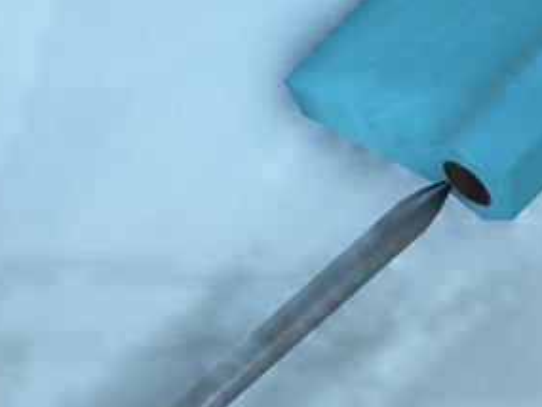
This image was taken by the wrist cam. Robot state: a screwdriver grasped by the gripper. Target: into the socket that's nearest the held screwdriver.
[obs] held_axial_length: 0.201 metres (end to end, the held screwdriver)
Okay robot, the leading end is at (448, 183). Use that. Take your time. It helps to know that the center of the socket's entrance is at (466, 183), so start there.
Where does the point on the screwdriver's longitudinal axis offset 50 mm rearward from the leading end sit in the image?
(210, 402)
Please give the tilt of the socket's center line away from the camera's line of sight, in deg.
70 deg
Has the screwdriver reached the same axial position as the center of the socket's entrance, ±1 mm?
yes
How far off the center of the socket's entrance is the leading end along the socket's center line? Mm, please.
0.3 mm
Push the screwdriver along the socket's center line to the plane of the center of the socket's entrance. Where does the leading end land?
(450, 182)
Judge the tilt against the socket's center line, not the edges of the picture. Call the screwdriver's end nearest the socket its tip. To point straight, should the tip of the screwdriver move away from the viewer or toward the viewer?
away
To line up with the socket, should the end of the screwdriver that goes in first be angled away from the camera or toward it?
away
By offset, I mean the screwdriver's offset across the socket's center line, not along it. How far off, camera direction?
4.5 mm too far from the camera.
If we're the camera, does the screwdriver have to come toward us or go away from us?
toward us
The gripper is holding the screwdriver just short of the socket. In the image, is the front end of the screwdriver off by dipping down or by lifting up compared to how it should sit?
down
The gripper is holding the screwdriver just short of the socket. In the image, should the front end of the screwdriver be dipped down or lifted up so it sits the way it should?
up
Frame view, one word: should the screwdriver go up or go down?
down
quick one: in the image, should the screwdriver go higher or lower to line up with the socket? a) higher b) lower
b
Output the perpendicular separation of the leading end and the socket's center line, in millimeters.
4.9 mm
